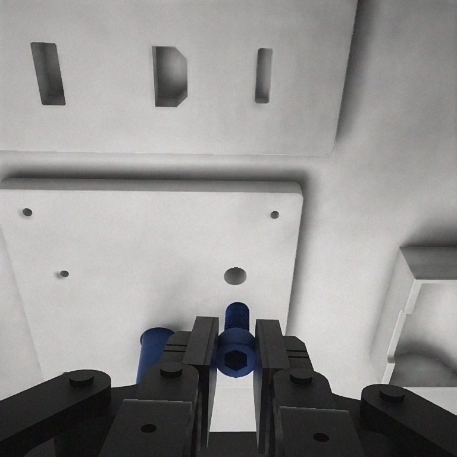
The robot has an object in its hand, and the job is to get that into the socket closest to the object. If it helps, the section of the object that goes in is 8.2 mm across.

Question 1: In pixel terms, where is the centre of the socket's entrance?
(235,276)

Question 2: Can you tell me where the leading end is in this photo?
(237,311)

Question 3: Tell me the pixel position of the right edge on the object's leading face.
(249,311)

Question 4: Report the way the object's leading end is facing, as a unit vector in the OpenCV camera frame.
[0.04, -0.36, 0.93]

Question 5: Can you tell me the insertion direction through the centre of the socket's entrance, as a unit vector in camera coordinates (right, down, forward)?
[-0.02, -0.58, 0.82]

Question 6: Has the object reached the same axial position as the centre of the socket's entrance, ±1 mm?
No

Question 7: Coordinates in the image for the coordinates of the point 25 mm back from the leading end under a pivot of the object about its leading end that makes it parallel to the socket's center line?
(240,368)

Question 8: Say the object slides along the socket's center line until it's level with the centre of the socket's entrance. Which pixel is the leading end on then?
(235,263)

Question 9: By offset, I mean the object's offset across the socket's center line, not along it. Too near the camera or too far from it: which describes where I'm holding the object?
Too near the camera.

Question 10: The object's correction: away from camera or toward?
Away from the camera.

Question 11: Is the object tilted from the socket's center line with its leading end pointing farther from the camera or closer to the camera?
Farther

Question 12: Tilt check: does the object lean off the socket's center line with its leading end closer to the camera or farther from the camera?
Farther

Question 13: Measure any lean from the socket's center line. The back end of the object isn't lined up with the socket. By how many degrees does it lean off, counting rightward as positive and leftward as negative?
-2.6°

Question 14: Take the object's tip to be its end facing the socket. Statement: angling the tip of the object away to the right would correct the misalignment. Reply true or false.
false
